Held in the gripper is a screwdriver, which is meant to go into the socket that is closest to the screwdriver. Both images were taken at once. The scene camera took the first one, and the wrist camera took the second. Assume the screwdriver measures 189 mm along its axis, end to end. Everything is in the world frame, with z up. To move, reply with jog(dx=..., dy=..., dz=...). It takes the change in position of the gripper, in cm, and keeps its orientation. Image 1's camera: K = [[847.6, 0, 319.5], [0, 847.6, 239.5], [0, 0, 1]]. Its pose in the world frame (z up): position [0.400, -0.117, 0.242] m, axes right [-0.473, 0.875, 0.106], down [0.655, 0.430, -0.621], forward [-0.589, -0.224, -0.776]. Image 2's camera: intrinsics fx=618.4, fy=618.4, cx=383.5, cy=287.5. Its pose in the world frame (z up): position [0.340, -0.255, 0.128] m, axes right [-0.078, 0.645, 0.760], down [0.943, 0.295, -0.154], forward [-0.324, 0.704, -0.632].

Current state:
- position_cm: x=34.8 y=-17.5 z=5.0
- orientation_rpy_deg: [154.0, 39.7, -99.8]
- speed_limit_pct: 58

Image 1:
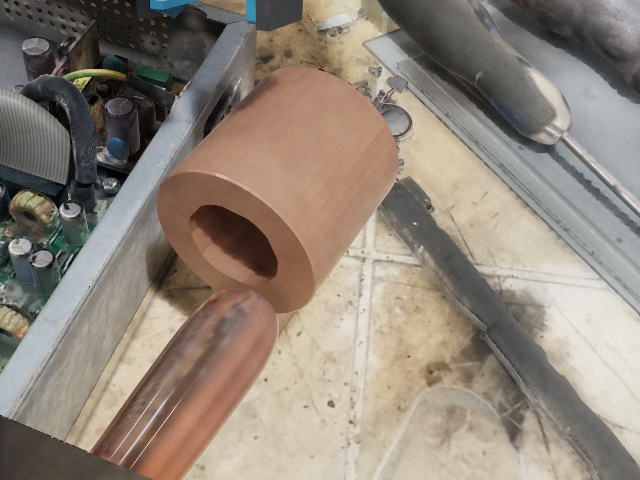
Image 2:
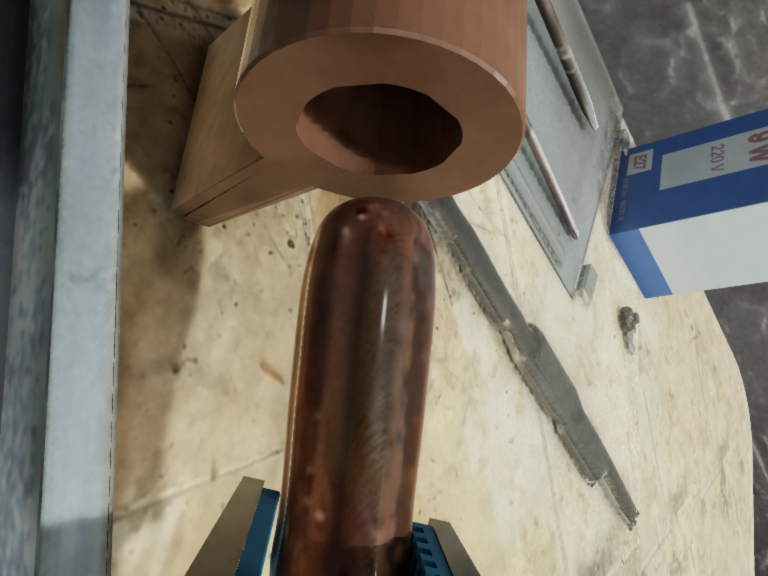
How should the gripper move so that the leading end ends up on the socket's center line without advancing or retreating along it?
jog(dx=0.0, dy=-1.2, dz=1.0)

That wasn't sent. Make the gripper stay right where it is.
jog(dx=0.0, dy=0.0, dz=0.0)
